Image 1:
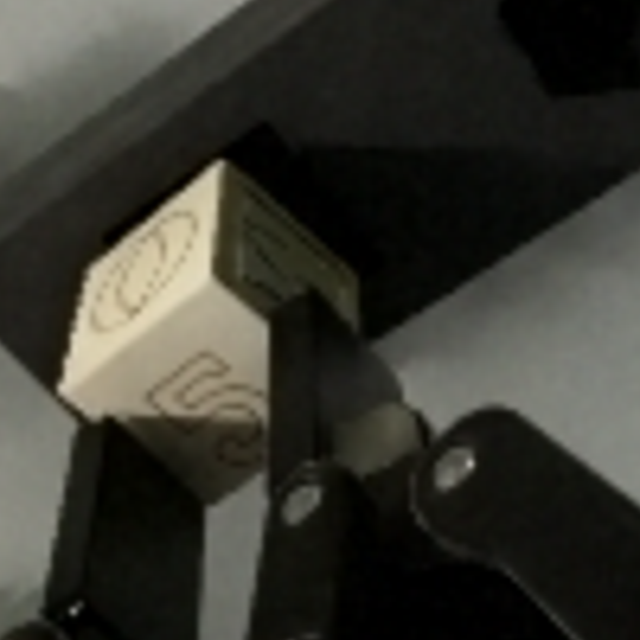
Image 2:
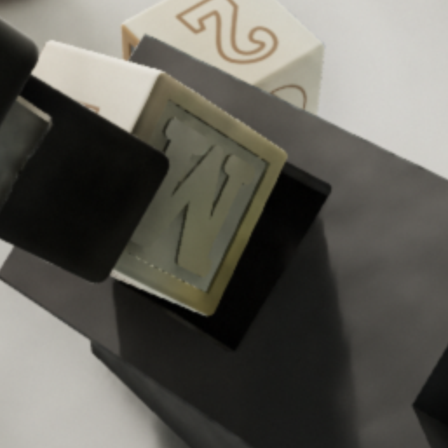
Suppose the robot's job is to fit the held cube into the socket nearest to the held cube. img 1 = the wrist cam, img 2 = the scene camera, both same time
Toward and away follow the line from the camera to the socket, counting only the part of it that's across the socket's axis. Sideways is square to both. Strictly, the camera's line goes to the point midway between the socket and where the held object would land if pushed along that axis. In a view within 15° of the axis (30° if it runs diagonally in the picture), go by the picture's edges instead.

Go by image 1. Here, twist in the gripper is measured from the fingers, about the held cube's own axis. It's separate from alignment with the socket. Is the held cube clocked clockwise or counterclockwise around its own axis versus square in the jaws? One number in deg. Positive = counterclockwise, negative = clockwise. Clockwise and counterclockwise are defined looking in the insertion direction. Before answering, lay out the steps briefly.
Across its leading end, its midline runs from (153, 212) to (288, 328)
Square in the fingers, that would run from (162, 206) to (280, 333)
So it's rolled about 7° counterclockwise
Answer: 7
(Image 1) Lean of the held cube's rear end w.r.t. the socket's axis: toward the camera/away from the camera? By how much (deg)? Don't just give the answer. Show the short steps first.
Leading end at (222, 271)
30 mm back along its center line: (209, 399)
If it were straight, that would be at (220, 383)
The difference has a component of 16.1 px away from the camera
At about 6.09 px/mm, that's 16.1 / 6.09 = 2.6 mm
Its rear end leans asin(2.6 / 30) = 5° that way, so its leading end points toward the camera
Answer: 5° away
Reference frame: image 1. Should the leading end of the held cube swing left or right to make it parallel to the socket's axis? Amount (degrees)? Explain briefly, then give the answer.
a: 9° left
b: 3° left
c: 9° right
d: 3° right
Leading end at (222, 271)
30 mm back along its center line: (209, 399)
If it were straight, that would be at (220, 383)
The difference has a component of 10.2 px left
At about 7.32 px/mm, that's 10.2 / 7.32 = 1.4 mm
Its rear end leans asin(1.4 / 30) = 3° that way, so its leading end points right
Answer: b
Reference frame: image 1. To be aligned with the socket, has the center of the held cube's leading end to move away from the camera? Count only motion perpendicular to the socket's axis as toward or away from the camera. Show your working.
Image 1: leading end at (222, 271), socket at (245, 250)
Image 2: leading end at (194, 215), socket at (218, 233)
Let g be the gap along the axis, d the offset away from image 1's camera, and s the offset to the right in image 1
s ≈ -3.5 mm
In image 1 it looks 3.3 mm out along the axis: 0.49 g + 0.87 d + 0.01 s = 3.3
In image 2 it looks -0.4 mm across the axis (down is positive): 0.8 d + 0.6 s = -0.4
Solving: g = 3.0 mm, d = 2.1 mm
Answer: No
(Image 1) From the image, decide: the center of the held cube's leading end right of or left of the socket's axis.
Left
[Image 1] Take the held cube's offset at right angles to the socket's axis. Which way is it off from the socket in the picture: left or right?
Left
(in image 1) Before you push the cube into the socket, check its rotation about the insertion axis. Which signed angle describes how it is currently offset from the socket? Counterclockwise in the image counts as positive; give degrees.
+6°
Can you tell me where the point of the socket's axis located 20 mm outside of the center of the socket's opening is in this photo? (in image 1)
(245, 318)
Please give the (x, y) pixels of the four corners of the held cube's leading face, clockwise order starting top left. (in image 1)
(86, 269), (224, 153), (360, 274), (220, 379)
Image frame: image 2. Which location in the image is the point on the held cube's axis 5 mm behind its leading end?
(173, 203)
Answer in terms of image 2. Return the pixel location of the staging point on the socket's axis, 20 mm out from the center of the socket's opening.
(143, 185)
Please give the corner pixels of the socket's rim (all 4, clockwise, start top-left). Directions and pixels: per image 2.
(206, 120), (334, 186), (232, 355), (110, 278)
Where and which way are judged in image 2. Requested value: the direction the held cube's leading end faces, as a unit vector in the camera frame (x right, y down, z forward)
[0.53, 0.31, 0.79]
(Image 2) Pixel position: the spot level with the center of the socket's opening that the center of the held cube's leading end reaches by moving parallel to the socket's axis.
(205, 222)
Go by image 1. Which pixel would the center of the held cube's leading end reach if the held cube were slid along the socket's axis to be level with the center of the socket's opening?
(222, 262)
